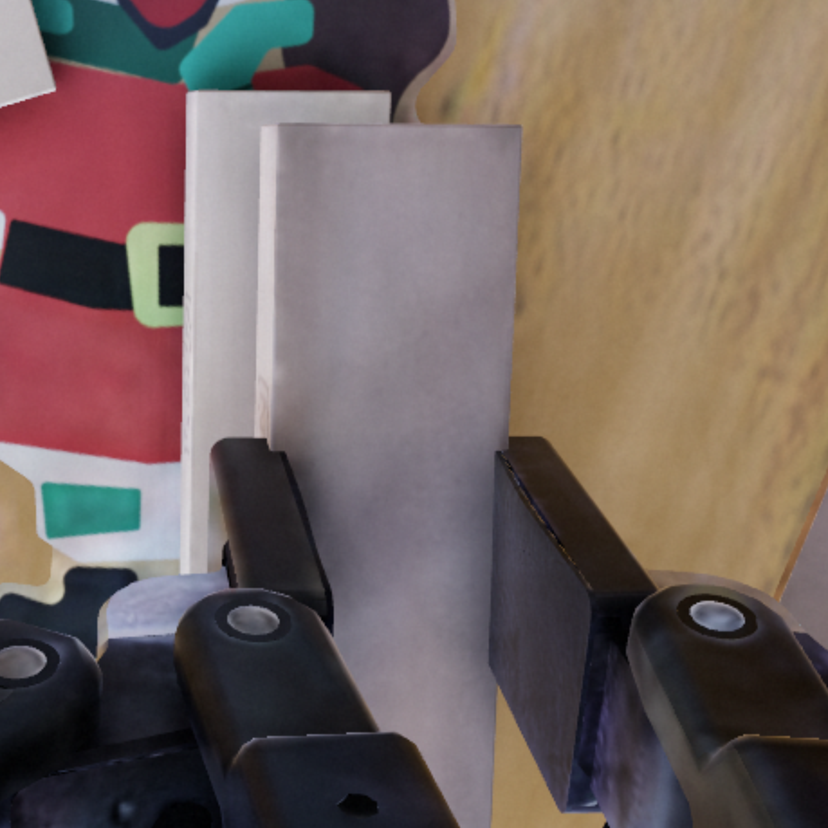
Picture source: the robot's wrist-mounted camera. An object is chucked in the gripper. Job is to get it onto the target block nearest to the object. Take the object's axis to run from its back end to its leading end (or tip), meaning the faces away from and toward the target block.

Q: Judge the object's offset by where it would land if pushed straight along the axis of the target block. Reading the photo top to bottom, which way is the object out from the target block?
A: Toward the bottom

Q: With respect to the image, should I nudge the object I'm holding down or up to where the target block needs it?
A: up

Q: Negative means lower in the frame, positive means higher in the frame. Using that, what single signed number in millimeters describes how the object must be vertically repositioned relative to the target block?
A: +4.2 mm

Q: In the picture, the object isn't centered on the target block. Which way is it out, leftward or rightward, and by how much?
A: Rightward, 4.4 mm
